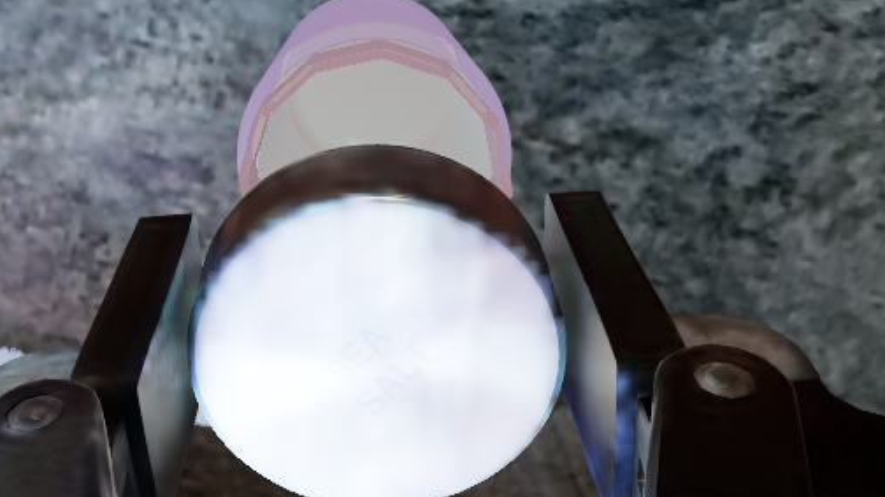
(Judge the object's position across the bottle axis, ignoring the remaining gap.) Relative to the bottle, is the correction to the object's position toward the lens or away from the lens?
Toward the lens

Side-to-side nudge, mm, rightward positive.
0.7 mm

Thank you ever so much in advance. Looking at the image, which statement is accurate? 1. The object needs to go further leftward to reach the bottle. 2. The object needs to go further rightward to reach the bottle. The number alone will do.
2

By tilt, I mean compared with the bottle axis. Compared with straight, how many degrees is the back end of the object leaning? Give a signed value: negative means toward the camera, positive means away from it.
+10.1°

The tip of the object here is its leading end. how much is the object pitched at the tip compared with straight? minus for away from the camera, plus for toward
+10.1°
